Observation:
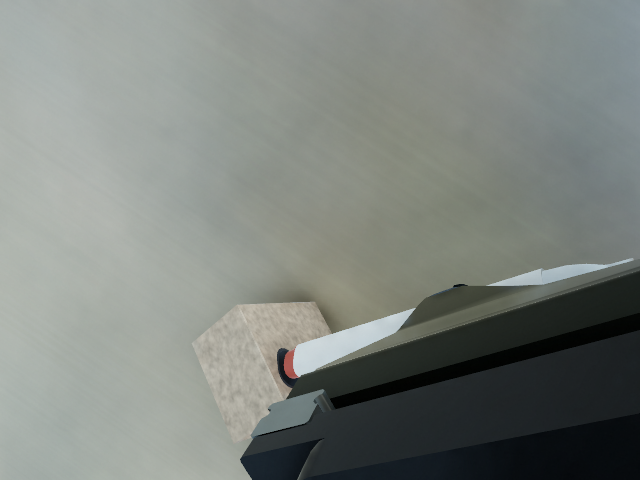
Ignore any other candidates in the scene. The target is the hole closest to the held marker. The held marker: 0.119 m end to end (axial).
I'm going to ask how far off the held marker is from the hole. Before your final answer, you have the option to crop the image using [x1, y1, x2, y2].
[230, 240, 410, 420]
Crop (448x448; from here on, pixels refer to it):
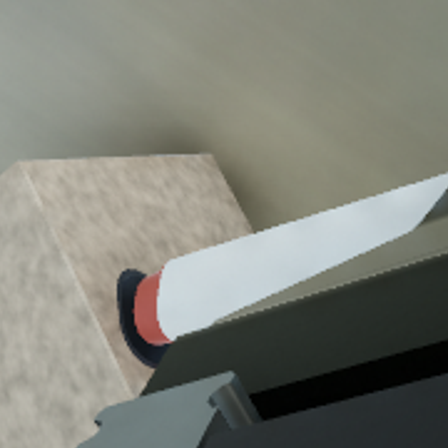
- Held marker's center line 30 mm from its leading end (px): (316, 266)
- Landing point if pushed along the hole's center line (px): (130, 329)
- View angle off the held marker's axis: 49°

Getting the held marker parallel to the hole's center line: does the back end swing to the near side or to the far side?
Far side

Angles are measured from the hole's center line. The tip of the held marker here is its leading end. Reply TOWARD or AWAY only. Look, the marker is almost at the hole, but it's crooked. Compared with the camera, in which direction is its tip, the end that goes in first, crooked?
AWAY
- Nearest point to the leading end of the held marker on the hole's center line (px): (177, 305)

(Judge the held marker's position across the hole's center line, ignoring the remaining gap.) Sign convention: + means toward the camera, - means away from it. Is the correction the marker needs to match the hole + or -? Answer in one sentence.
The correction is -.

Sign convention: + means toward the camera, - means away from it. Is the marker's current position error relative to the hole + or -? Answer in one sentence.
The error is +.

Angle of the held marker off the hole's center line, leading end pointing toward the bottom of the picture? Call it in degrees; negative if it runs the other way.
-15

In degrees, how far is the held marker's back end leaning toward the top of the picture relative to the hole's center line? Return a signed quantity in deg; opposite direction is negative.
-15
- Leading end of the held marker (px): (153, 312)
